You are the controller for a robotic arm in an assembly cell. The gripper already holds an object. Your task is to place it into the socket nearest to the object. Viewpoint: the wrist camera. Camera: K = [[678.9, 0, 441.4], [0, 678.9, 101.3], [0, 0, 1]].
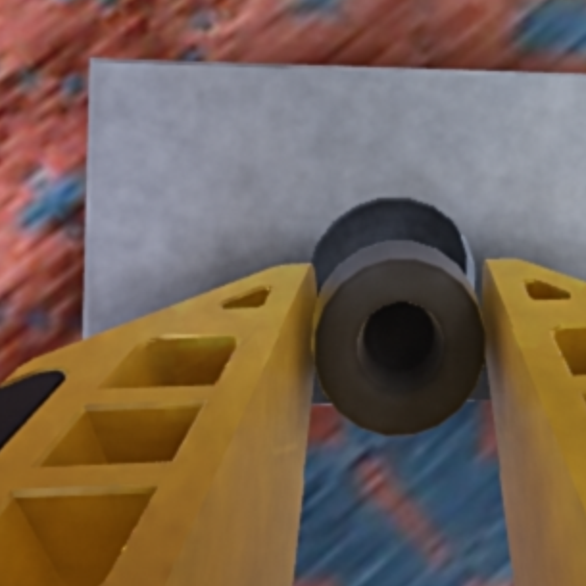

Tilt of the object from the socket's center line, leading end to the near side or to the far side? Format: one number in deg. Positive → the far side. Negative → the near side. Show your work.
Leading end at (396, 324)
10 mm back along its center line: (399, 341)
If it were straight, that would be at (401, 348)
The difference has a component of 6.9 px to the near side
At about 7.18 px/mm, that's 6.9 / 7.18 = 1.0 mm
Its tail end leans asin(1.0 / 10) = 6° that way, so its leading end points to the far side
Answer: 6

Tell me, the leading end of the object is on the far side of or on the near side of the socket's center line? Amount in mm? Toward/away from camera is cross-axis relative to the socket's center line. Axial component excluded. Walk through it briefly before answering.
Leading end at (396, 324), socket at (392, 280)
Gap along the axis ≈ 3.0 mm
Pushed straight in, it lands at (395, 317)
Its miss has a component of 36.7 px to the far side
Scale that way ≈ 6.33 px/mm
Offset = 36.7 / 6.33 = 5.8 mm
Answer: far side, 5.8 mm

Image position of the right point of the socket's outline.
(474, 263)

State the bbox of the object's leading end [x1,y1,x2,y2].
[312, 239, 479, 410]

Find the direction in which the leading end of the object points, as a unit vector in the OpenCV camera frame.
[-0.11, 0.09, 0.99]
